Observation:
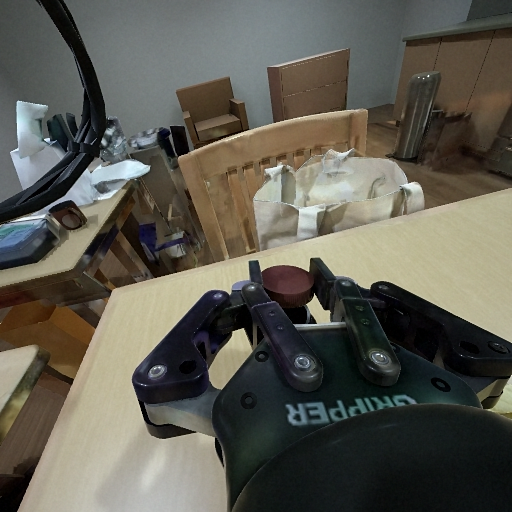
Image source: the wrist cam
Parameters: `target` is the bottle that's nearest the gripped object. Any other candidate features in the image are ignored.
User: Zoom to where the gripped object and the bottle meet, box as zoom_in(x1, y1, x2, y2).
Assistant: zoom_in(240, 250, 350, 360)
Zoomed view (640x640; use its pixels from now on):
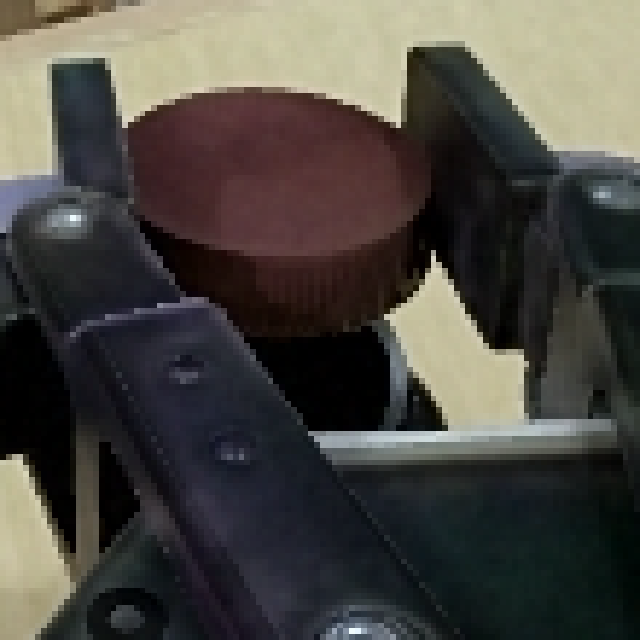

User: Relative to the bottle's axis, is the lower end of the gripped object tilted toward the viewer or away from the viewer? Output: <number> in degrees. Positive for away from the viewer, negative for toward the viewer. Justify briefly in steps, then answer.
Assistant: If it were straight, the gripped object would be seen about 39° from end-on
It's seen about 56° from end-on
Its rear end leans 56 - 39 = 17° away from the viewer, so its lower end points toward the viewer
Final answer: -17

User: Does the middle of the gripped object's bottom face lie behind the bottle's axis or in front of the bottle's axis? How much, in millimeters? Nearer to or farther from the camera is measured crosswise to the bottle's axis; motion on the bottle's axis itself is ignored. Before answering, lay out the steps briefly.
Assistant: Lower end at (263, 234), bottle at (274, 373)
Gap along the axis ≈ 21.5 mm
Pushed straight on, it lands at (279, 333)
Its miss has a component of 39.3 px away from the viewer
Scale that way ≈ 6.29 px/mm
Offset = 39.3 / 6.29 = 6.2 mm
Final answer: Behind, 6.2 mm

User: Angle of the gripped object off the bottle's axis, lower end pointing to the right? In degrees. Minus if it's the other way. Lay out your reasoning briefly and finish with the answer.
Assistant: Lower end at (263, 234)
10 mm back along its center line: (267, 166)
If it were straight, that would be at (255, 182)
The difference has a component of 14.4 px to the right
At about 8.18 px/mm, that's 14.4 / 8.18 = 1.8 mm
Its rear end leans asin(1.8 / 10) = 10° that way, so its lower end points to the left
Final answer: -10
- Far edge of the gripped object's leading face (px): (241, 150)
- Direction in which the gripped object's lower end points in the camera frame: [0.01, 0.90, 0.43]
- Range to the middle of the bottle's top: 18.3 cm
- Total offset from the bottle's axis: 6.5 mm
